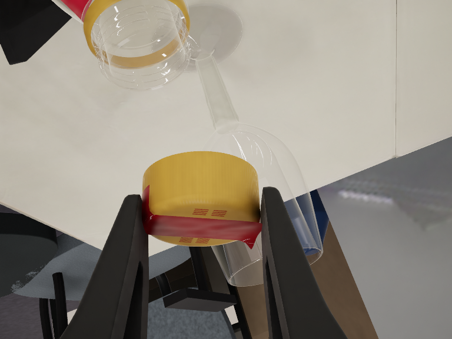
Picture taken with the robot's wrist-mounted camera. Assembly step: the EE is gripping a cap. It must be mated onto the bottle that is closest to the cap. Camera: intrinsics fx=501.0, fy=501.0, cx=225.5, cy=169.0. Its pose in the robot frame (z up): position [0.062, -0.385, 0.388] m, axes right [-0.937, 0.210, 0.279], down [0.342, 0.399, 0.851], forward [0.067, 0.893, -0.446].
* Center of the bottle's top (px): (148,63)
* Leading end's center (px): (200,181)
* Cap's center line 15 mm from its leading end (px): (201,235)
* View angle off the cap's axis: 62°
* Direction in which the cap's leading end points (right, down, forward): [-0.04, -0.87, 0.49]
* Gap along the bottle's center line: 37.9 mm
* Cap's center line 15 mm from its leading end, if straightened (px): (216,233)
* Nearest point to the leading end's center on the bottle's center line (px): (180,178)
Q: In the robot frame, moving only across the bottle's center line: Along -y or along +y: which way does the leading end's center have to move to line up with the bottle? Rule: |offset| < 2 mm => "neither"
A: -y
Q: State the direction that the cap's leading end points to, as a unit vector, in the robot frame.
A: [-0.22, 0.09, -0.97]
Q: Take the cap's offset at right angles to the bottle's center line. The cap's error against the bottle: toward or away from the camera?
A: Away
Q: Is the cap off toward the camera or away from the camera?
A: away from the camera
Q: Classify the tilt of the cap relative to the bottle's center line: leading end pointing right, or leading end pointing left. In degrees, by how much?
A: Right, 14°
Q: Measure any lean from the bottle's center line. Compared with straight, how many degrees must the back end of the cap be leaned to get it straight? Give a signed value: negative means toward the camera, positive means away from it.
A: +3°
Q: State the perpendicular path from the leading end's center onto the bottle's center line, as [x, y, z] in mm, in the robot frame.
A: [4.0, -5.2, 0.0]
